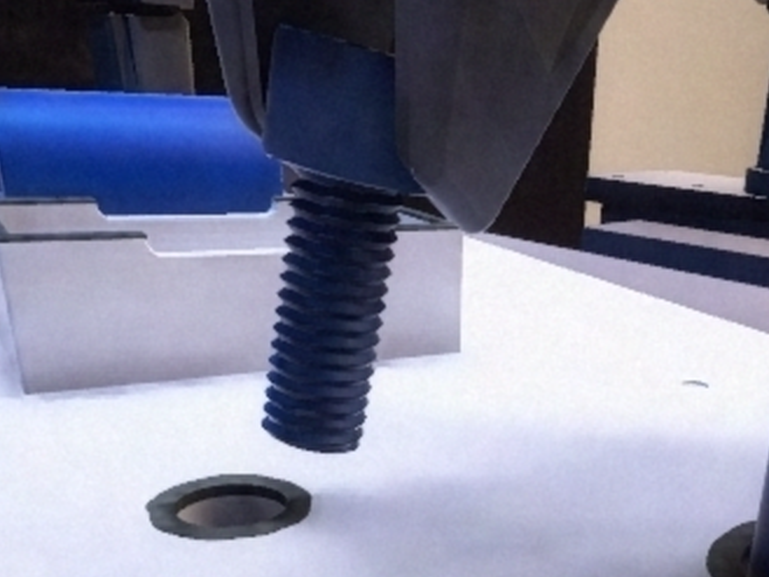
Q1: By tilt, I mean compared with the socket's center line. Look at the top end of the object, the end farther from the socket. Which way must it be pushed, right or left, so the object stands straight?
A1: Left
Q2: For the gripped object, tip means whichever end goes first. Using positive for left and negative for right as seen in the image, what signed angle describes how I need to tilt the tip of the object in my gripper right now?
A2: -11°
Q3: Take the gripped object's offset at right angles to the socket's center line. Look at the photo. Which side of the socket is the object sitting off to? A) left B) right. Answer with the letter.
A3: B
